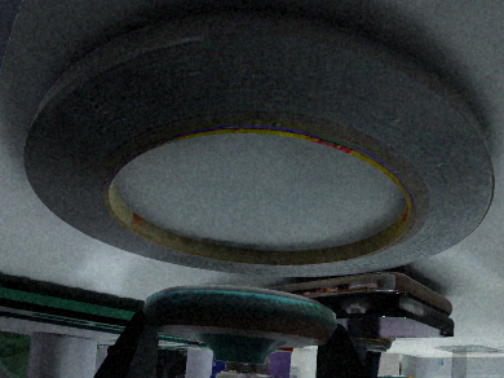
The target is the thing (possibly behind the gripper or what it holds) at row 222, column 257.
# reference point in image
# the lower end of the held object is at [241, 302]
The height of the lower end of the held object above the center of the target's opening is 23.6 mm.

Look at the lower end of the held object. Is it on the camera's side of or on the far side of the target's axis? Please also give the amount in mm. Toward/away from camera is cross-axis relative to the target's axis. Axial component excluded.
camera's side, 8.6 mm

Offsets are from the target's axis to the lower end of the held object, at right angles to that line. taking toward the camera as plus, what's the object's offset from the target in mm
+8.6 mm

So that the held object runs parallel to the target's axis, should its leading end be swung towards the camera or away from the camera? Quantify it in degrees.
0 degrees

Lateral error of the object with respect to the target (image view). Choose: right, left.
Left

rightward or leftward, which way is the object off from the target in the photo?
leftward

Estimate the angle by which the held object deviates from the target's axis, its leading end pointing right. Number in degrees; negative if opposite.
0
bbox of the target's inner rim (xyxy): [108, 133, 409, 265]
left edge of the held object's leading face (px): [153, 295]
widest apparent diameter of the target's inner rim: 302 px
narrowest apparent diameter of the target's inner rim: 129 px
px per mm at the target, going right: 3.8
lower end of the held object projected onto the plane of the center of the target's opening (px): [249, 208]
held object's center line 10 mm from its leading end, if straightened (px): [237, 345]
